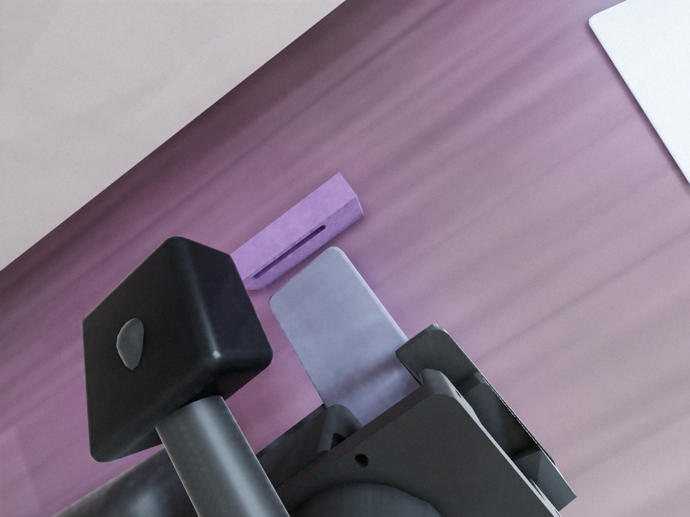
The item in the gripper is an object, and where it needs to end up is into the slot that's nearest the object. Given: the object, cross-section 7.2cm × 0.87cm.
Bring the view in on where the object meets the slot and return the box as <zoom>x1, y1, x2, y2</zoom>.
<zoom>220, 150, 540, 470</zoom>
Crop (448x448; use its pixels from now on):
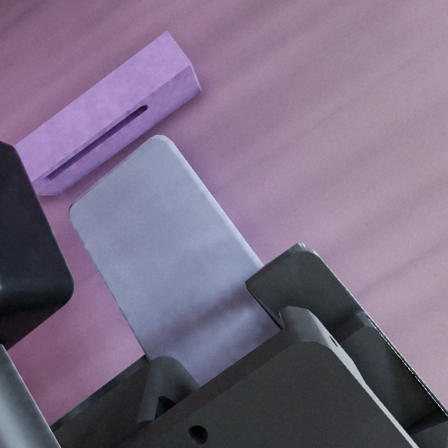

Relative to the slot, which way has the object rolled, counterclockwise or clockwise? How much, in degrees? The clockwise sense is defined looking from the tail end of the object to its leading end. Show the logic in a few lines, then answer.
Across its leading end, its midline runs from (69, 206) to (157, 133)
Matched to the slot, that would run from (67, 206) to (158, 134)
So it's rolled about 5° counterclockwise
Answer: counterclockwise, 5°

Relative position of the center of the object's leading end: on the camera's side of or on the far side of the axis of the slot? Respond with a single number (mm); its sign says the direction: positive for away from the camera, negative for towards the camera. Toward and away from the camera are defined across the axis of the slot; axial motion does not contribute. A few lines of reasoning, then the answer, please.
Leading end at (112, 170), slot at (94, 144)
Gap along the axis ≈ 18.2 mm
Pushed straight in, it lands at (95, 144)
Its miss has a component of 0.0 px towards the camera
Scale that way ≈ 0.59 px/mm
Offset = 0.0 / 0.59 = 0.0 mm
Answer: 0.0

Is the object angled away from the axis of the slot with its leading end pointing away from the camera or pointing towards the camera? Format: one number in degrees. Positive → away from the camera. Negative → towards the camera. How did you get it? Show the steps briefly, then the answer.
If it were straight, the object would be seen about 76° from end-on
It's seen about 68° from end-on
Its tail end leans 76 - 68 = 8° towards the camera, so its leading end points away from the camera
Answer: 8

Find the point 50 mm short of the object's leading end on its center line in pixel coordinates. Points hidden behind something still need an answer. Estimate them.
(162, 248)

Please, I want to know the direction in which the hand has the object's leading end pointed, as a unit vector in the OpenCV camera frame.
[-0.56, -0.76, 0.32]

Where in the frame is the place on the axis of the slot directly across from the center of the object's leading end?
(111, 170)

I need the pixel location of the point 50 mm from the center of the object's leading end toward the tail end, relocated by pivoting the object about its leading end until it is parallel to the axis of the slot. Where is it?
(162, 248)

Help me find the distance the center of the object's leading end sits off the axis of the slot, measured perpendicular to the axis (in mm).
0.3 mm

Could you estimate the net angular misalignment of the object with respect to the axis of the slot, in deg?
7°
